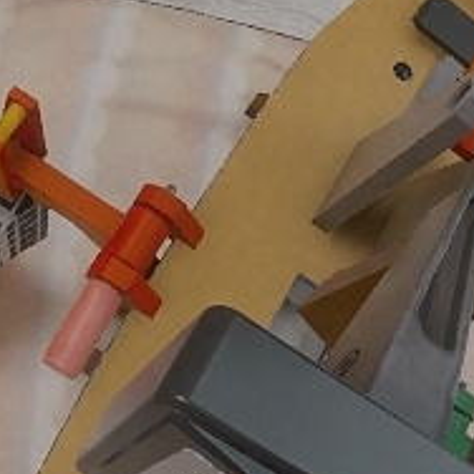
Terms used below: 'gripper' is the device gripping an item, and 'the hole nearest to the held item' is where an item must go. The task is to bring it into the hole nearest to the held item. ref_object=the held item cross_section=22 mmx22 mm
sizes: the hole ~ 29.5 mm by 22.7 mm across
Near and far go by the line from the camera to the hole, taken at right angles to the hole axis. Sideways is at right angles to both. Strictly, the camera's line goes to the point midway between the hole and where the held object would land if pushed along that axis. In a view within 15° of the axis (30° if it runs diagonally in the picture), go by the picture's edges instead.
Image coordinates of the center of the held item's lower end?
(335, 313)
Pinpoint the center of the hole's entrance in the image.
(306, 324)
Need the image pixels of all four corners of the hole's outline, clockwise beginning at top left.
(299, 272), (350, 307), (314, 377), (260, 343)
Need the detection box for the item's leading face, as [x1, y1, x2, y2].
[293, 270, 375, 358]
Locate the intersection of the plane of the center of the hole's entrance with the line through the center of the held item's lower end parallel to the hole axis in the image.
(305, 326)
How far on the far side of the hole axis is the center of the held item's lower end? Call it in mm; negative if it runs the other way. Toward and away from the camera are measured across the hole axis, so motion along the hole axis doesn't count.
-1
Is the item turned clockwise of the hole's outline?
Yes.
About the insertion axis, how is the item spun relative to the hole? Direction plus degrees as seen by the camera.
CW 16°
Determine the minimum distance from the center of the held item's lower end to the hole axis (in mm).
1 mm
